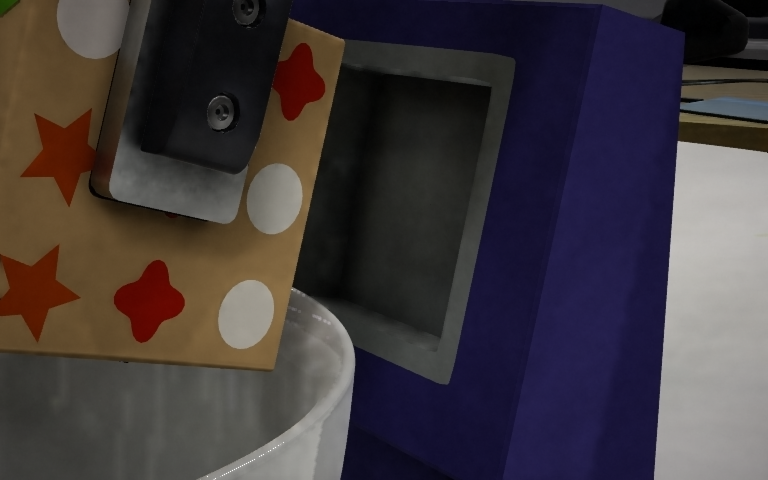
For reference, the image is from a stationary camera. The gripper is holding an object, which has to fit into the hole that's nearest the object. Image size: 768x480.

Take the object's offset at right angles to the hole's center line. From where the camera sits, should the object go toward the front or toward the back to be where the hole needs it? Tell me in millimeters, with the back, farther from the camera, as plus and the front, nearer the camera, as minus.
+27.9 mm
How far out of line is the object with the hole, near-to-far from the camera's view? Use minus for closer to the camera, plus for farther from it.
-27.9 mm
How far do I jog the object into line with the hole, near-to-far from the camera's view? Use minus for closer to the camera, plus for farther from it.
+27.9 mm
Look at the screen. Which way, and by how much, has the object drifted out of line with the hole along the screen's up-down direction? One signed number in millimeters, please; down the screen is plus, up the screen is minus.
+2.6 mm
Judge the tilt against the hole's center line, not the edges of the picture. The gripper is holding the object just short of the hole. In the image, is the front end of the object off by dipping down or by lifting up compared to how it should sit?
down
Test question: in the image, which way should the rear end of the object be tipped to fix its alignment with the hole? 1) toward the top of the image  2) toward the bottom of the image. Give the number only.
2
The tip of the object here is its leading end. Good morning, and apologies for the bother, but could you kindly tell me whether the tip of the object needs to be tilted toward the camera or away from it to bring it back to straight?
Toward
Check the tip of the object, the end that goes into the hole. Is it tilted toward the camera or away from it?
Away from it
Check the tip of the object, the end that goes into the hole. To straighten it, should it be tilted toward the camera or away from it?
Toward the camera
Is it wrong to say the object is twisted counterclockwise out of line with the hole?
No
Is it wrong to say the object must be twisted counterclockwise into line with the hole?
Yes
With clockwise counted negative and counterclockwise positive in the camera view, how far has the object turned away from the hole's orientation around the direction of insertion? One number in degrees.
+3°
